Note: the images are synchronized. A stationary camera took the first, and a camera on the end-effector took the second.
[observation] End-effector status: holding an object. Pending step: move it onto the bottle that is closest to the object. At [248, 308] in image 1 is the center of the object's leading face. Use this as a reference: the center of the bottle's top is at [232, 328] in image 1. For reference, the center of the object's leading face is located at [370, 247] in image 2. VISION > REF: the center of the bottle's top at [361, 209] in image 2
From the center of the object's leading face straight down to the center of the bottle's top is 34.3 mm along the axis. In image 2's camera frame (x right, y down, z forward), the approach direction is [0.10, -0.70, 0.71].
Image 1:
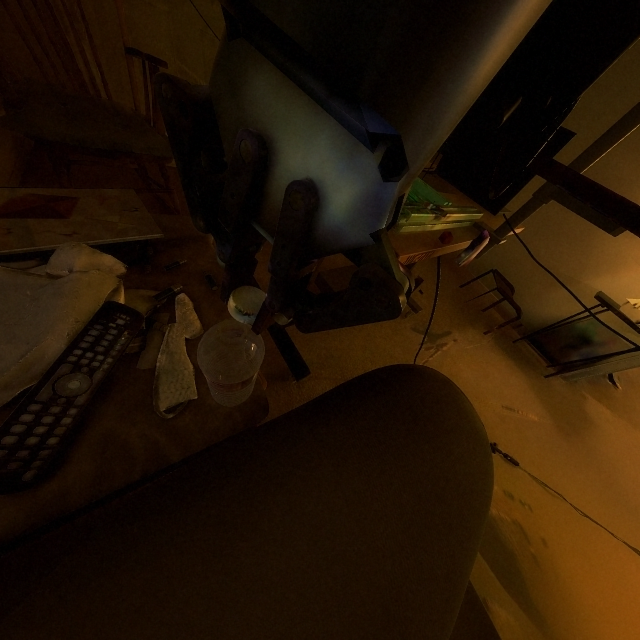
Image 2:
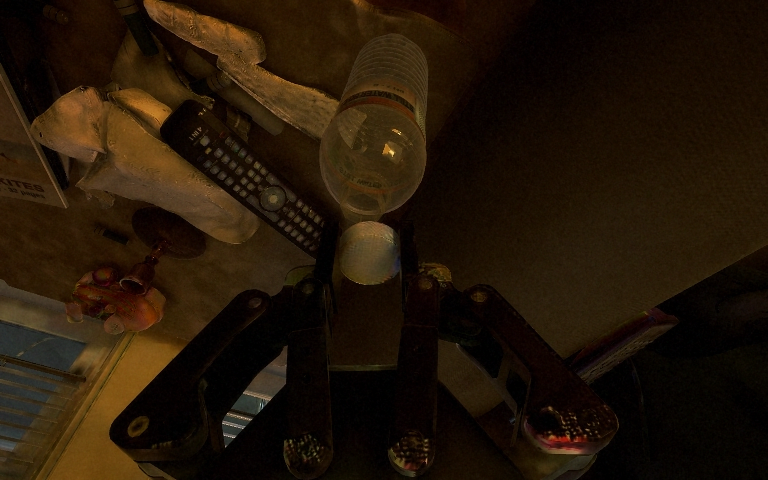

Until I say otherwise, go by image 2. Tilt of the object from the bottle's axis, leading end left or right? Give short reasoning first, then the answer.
Leading end at [370, 247]
10 mm back along its center line: [369, 261]
If it were straight, that would be at [367, 263]
The difference has a component of 1.9 px right
At about 2.28 px/mm, that's 1.9 / 2.28 = 0.8 mm
Its back end leans asin(0.8 / 10) = 5° that way, so its leading end points left
=> left

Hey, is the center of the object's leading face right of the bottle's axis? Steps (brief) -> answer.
Leading end at [370, 247], bottle at [361, 209]
Gap along the axis ≈ 34.3 mm
Pushed straight on, it lands at [378, 200]
Its miss has a component of 14.7 px right
Scale that way ≈ 1.91 px/mm
Offset = 14.7 / 1.91 = 7.7 mm
=> yes

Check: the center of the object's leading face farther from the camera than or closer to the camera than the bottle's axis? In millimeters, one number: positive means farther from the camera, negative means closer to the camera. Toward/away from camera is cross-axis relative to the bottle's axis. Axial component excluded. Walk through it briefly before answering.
Image 2: leading end at [370, 247], bottle at [361, 209]
Image 1: leading end at [248, 308], bottle at [232, 328]
Let g be the gap along the axis, d the offset away from image 2's camera, and s the offset to the right in image 2
s ≈ 7.7 mm
In image 2 it looks 16.3 mm out along the axis: 0.66 g + 0.75 d - 0.02 s = 16.3
In image 1 it looks 15.0 mm out along the axis: 0.51 g - 0.41 d - 0.76 s = 15.0
Solving: g = 34.3 mm, d = -8.2 mm
=> -8.2

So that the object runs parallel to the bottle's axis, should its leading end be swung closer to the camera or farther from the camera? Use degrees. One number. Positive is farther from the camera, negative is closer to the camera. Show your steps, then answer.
Leading end at [370, 247]
10 mm back along its center line: [369, 261]
If it were straight, that would be at [367, 263]
The difference has a component of 2.5 px closer to the camera
At about 1.52 px/mm, that's 2.5 / 1.52 = 1.6 mm
Its back end leans asin(1.6 / 10) = 9° that way, so its leading end points farther from the camera
=> -9
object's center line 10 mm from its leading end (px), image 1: [252, 300]
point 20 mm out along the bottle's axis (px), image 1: [232, 315]
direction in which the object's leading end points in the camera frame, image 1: [-0.51, 0.54, 0.67]
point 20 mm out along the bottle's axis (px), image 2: [356, 235]
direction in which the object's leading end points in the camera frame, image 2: [-0.01, -0.59, 0.81]
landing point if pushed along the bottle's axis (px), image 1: [246, 331]

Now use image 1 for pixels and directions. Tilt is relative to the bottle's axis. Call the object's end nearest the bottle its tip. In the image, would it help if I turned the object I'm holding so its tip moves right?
Yes

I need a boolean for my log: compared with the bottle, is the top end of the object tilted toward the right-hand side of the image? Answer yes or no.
yes
